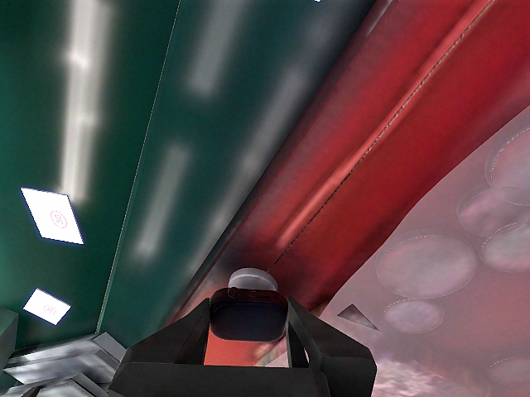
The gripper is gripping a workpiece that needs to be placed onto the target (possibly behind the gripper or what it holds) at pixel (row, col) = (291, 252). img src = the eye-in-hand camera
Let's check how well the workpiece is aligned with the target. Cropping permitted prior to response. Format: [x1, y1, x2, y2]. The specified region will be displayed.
[190, 240, 310, 360]
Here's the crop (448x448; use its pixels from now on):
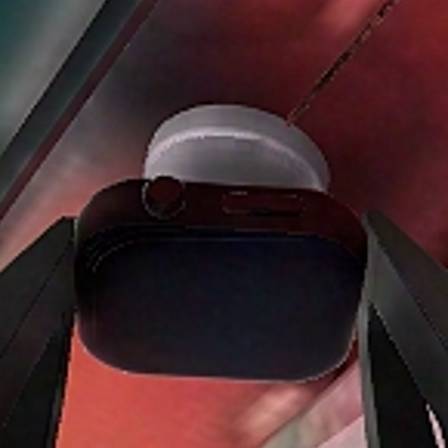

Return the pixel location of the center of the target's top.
(233, 193)

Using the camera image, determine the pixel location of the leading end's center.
(220, 249)

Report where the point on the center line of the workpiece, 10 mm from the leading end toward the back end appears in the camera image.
(216, 306)

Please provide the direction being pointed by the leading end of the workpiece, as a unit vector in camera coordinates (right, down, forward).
[0.02, -0.60, 0.80]

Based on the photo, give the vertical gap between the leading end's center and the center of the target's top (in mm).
9.4 mm

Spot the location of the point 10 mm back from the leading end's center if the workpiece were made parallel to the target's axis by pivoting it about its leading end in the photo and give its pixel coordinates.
(208, 305)

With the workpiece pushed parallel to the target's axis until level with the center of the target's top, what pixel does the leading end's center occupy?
(231, 200)

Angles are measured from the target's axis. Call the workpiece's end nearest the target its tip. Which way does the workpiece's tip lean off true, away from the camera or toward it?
Away

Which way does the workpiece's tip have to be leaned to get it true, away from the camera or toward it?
Toward

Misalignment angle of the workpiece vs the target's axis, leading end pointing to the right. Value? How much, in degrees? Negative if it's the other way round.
-8

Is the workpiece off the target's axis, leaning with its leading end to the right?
No

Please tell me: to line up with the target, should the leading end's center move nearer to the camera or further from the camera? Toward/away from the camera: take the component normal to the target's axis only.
Nearer

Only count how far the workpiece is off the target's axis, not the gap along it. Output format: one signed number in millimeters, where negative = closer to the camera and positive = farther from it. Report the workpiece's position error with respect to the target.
1.7

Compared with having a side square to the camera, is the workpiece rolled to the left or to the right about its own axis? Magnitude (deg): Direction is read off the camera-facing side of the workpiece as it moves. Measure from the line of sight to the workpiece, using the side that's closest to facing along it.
0°
